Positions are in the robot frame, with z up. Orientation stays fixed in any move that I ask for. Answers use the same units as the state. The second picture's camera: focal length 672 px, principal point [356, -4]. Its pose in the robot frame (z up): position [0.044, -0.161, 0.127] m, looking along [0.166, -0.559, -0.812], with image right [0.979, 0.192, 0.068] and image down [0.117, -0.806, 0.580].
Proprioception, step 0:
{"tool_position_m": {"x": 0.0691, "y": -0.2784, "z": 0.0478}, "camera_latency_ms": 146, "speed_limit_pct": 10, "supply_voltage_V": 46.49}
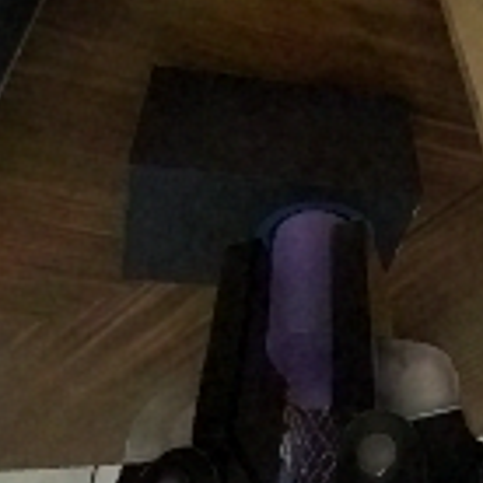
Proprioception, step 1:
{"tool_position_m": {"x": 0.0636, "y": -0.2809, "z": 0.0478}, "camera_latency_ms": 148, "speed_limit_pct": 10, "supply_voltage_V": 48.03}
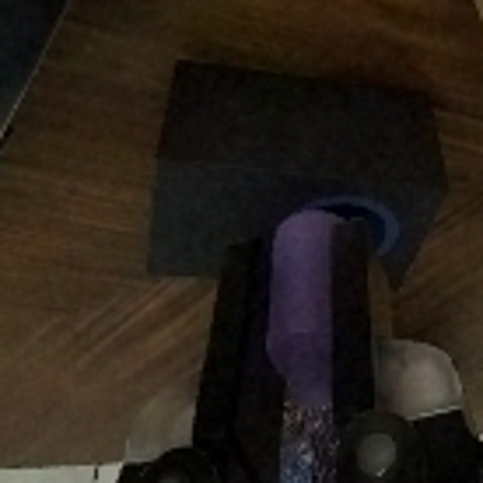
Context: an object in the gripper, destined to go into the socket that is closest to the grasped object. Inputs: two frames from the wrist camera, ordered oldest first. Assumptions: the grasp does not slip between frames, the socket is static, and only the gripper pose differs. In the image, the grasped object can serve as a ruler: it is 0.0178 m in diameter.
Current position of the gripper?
{"x": 0.0636, "y": -0.2809, "z": 0.0478}
